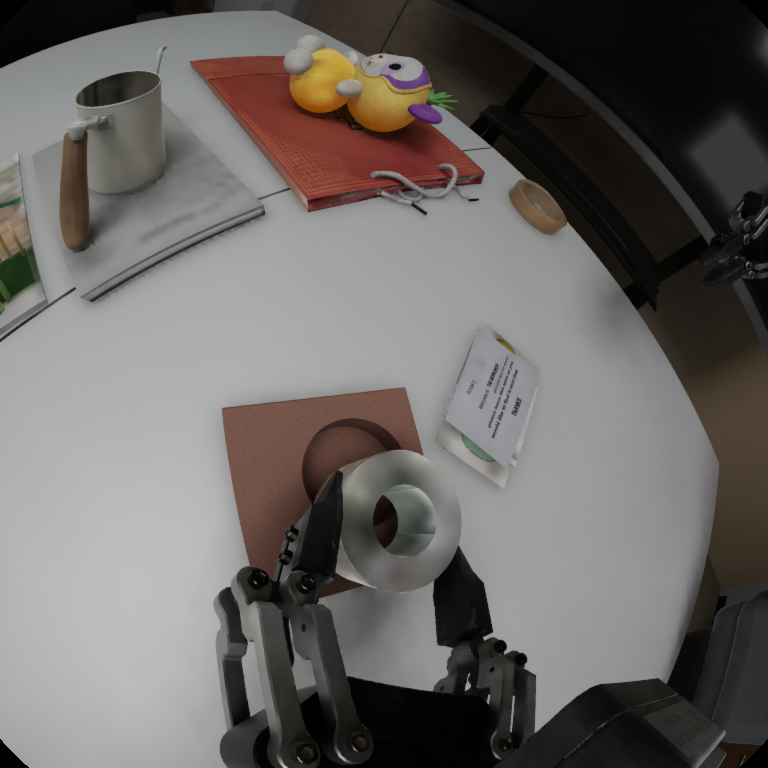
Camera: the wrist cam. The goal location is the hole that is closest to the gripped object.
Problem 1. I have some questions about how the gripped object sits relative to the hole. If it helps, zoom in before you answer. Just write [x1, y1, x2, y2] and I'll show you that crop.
[160, 380, 470, 690]
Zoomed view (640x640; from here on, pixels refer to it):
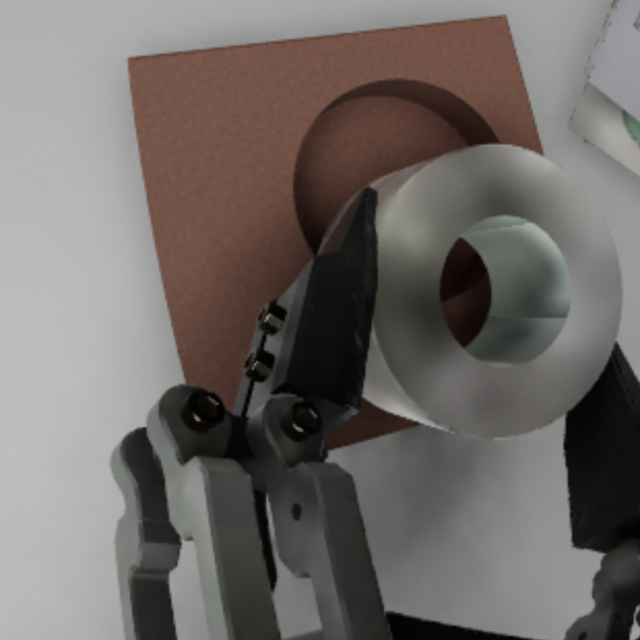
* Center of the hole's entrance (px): (408, 190)
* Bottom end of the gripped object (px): (435, 293)
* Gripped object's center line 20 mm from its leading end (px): (477, 292)
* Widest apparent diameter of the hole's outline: 231 px
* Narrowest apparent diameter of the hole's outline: 216 px
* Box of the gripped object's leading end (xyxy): [312, 167, 540, 419]
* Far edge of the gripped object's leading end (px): (537, 263)
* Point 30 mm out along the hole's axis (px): (448, 173)
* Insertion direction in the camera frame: [-0.39, 0.36, 0.85]
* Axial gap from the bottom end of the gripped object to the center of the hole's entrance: 24.2 mm
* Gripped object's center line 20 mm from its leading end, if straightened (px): (467, 292)
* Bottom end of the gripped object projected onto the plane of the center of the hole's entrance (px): (403, 293)
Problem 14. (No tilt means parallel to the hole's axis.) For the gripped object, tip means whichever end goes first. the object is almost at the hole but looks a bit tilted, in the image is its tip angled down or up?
its tip is angled up.
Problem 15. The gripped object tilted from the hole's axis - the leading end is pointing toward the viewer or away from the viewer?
Toward
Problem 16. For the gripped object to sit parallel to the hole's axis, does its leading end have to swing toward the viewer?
No
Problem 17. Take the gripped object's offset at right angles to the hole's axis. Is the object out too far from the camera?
No
